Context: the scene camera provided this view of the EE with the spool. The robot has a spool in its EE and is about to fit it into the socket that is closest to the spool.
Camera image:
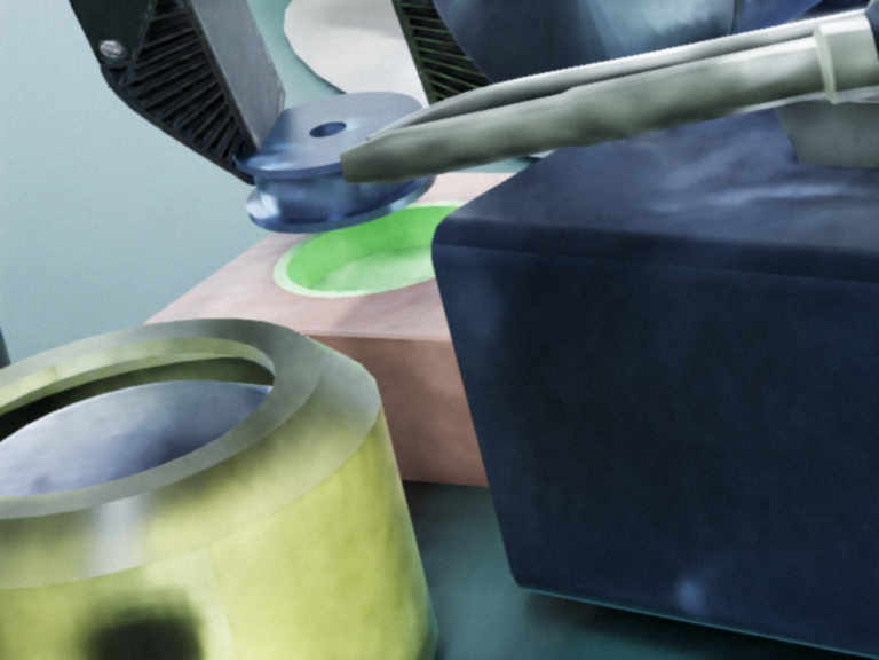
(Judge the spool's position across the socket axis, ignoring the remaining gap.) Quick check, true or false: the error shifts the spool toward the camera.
False

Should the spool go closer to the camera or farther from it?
Closer

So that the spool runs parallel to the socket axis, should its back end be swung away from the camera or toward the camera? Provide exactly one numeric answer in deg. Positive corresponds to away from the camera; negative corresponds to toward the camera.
2.3

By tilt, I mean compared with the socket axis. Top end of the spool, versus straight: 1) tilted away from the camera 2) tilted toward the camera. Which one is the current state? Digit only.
2
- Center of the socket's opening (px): [388, 247]
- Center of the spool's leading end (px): [342, 192]
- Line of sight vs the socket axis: 70.2 deg
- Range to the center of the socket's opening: 60.9 cm
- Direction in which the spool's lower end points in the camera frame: [0.21, 0.89, 0.41]

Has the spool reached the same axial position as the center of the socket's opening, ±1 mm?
No
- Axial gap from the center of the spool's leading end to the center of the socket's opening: 8.4 mm
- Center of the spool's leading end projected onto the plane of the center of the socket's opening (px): [352, 228]
